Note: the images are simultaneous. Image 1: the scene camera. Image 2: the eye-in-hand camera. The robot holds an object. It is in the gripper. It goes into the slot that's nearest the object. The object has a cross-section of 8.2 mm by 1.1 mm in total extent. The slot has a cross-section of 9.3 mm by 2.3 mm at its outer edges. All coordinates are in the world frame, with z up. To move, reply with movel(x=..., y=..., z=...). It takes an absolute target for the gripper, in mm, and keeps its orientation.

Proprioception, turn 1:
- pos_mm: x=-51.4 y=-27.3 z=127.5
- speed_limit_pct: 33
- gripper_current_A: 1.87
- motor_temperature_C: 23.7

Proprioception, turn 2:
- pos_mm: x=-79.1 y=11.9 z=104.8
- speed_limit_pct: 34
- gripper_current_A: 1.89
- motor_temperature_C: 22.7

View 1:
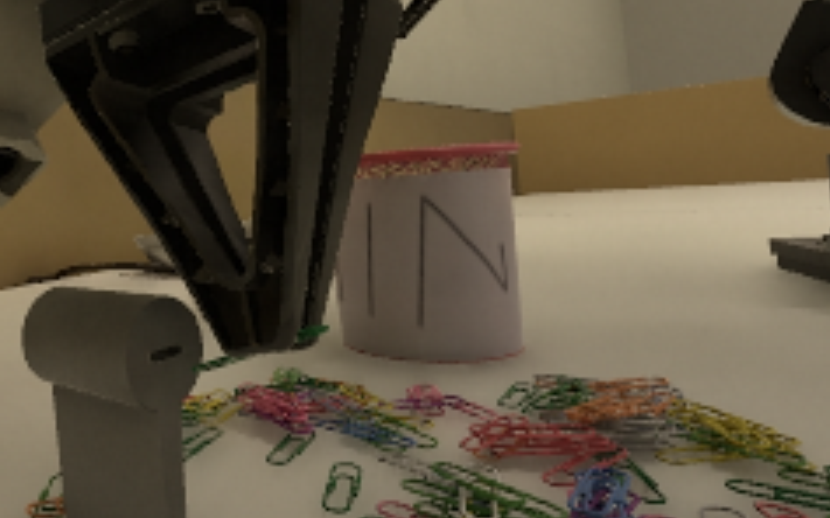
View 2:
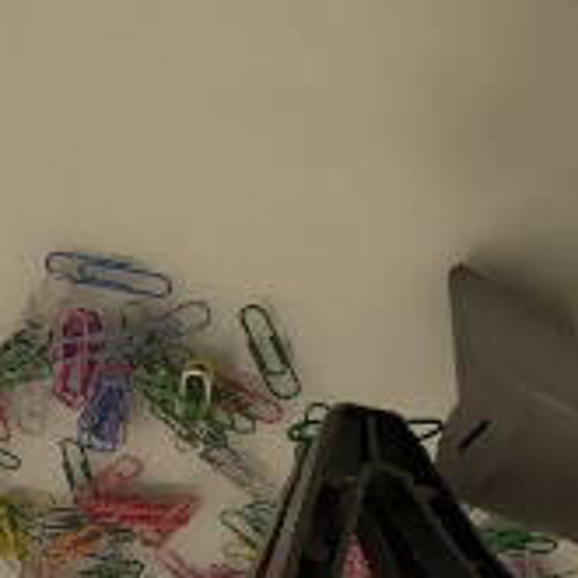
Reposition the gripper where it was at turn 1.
movel(x=-51.4, y=-27.3, z=127.5)
